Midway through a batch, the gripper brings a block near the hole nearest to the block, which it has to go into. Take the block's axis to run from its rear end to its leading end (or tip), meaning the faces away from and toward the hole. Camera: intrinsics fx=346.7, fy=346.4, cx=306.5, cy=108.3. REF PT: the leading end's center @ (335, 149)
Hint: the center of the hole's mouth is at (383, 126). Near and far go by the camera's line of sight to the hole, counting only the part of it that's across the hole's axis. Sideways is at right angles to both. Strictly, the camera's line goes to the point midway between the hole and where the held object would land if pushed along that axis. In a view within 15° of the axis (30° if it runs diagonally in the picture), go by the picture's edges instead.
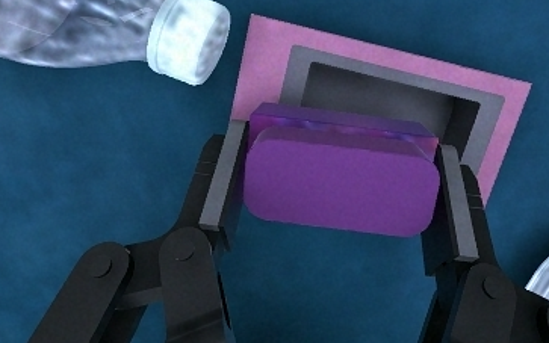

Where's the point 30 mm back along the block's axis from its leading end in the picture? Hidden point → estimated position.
(341, 181)

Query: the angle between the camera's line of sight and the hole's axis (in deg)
19 degrees

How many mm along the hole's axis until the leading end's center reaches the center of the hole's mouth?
3 mm

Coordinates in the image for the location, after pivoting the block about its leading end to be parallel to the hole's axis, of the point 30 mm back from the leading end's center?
(342, 180)

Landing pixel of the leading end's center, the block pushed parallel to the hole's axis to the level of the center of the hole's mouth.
(335, 147)

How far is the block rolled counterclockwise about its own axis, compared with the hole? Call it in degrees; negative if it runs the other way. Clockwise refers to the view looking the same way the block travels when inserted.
6

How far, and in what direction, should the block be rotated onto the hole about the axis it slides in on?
6 degrees clockwise
